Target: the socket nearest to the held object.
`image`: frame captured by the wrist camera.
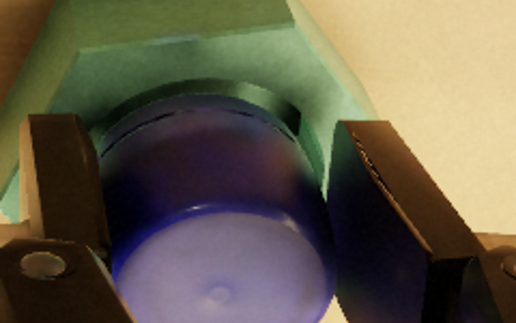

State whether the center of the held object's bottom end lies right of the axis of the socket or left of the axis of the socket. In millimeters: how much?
left, 0.2 mm

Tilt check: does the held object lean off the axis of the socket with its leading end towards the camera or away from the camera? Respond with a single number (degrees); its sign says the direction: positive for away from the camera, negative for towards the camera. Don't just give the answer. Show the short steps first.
If it were straight, the held object would be seen about 40° from end-on
It's seen about 39° from end-on
Its rear end leans 40 - 39 = 1° towards the camera, so its leading end points away from the camera
Answer: +1

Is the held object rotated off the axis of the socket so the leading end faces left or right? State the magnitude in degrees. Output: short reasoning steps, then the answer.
Leading end at x=192, y=180
20 mm back along its center line: x=216, y=284
If it were straight, that would be at x=220, y=285
The difference has a component of 3.3 px left
At about 8.33 px/mm, that's 3.3 / 8.33 = 0.4 mm
Its rear end leans asin(0.4 / 20) = 1° that way, so its leading end points right
Answer: right, 1°

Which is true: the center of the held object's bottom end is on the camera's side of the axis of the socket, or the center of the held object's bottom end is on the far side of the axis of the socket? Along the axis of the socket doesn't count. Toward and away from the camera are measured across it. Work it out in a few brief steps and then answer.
Leading end at x=192, y=180, socket at x=195, y=184
Gap along the axis ≈ 1.8 mm
Pushed straight in, it lands at x=190, y=172
Its miss has a component of 12.7 px towards the camera
Scale that way ≈ 5.71 px/mm
Offset = 12.7 / 5.71 = 2.2 mm
Answer: camera's side

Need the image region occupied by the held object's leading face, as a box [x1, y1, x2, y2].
[82, 89, 304, 265]

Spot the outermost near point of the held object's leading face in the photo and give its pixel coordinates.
x=168, y=92

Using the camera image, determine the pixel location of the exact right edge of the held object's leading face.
x=303, y=155

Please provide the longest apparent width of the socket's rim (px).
260 px

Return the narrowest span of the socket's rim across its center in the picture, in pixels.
198 px

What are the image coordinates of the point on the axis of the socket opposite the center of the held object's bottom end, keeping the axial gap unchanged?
x=197, y=192
